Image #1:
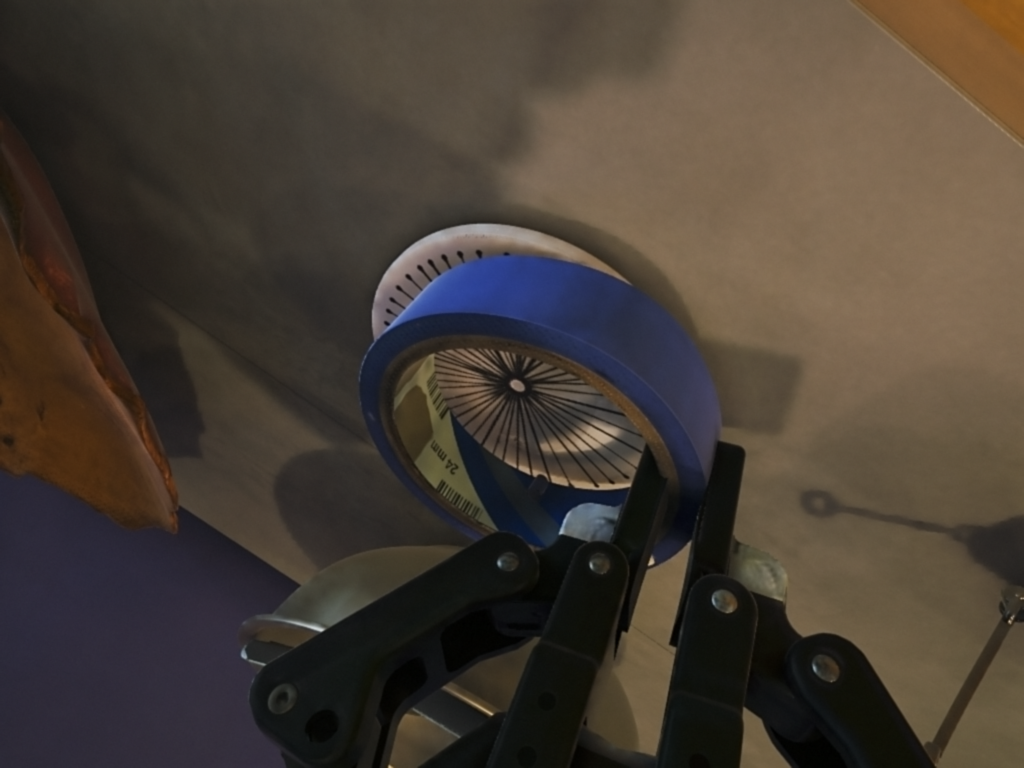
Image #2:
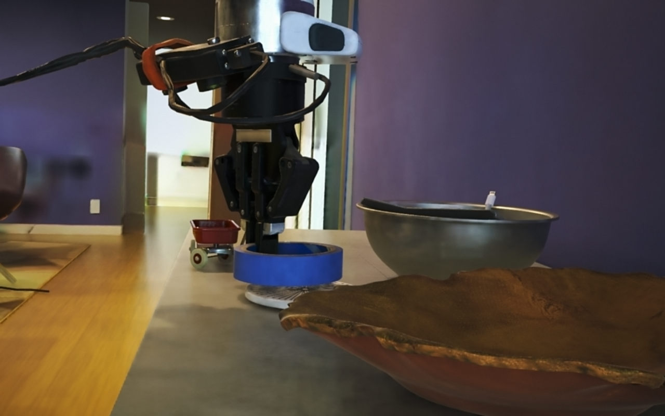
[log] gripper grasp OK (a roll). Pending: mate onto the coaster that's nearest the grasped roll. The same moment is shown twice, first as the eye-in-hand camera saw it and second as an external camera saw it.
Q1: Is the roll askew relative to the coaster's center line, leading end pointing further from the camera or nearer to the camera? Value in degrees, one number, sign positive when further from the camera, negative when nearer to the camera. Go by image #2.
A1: 0

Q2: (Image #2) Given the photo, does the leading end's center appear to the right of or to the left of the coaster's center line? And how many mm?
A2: left, 15.6 mm

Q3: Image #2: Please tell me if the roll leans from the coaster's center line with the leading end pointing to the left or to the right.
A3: right

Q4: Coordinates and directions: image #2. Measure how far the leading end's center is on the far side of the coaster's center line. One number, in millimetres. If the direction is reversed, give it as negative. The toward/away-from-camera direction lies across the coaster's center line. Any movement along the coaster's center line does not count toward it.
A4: 7.5

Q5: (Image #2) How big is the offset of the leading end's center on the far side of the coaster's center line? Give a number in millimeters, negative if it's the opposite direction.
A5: 7.5
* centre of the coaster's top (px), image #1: (515, 385)
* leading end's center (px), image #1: (550, 401)
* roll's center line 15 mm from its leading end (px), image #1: (531, 437)
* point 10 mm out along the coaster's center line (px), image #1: (502, 407)
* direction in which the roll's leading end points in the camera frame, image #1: [0.38, -0.63, 0.67]
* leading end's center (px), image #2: (288, 275)
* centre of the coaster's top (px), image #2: (305, 289)
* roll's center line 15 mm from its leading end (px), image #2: (288, 258)
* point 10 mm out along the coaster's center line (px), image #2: (306, 277)
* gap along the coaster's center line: 9.8 mm
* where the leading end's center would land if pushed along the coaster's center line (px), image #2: (287, 286)
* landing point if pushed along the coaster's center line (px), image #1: (562, 379)

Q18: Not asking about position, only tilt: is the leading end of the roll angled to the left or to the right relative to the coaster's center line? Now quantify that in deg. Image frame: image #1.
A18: 0°

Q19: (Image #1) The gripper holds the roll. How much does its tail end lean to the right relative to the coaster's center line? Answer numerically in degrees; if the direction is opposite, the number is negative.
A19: 0
